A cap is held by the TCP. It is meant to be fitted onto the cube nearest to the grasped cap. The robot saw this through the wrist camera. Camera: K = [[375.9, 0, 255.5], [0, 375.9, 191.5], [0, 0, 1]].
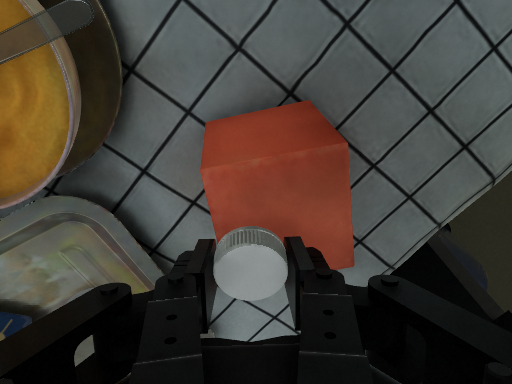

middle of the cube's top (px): (284,222)
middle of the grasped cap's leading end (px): (250,254)
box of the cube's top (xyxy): [198, 141, 355, 289]
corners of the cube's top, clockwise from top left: (198,168), (351,141), (355,267), (228,289)
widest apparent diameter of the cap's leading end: 70 px
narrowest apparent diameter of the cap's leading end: 56 px
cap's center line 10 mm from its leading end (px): (250,270)
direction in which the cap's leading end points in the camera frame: [-0.03, -0.48, 0.88]
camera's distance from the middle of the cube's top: 17.9 cm
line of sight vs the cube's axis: 33.9°
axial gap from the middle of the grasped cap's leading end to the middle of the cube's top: 23.4 mm
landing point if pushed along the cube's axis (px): (246,224)
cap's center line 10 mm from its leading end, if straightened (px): (252,270)

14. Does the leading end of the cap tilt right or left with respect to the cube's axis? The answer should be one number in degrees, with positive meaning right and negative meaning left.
3.1
